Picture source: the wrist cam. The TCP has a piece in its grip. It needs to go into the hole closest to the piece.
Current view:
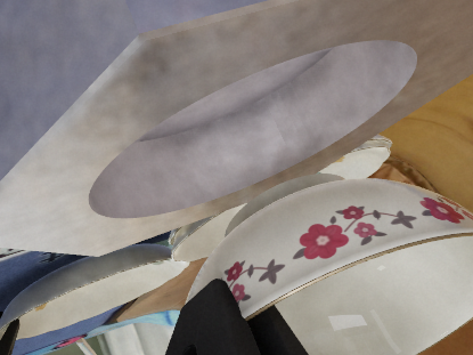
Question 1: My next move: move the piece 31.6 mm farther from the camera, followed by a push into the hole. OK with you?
Not yet. That move goes the wrong way. Swing the piece's rear end 18° farther from the camera, pivoting on its leading end. Shift the piece 31.6 mm closer to the camera. Then slide it straight in.
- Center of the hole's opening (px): (254, 142)
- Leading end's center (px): (289, 217)
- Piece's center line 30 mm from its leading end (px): (335, 312)
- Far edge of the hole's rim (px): (270, 176)
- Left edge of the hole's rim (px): (99, 214)
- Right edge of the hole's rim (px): (415, 66)
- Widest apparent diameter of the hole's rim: 359 px
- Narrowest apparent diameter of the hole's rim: 100 px
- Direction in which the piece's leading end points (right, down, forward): [-0.33, -0.77, 0.54]
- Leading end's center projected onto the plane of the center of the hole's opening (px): (266, 169)
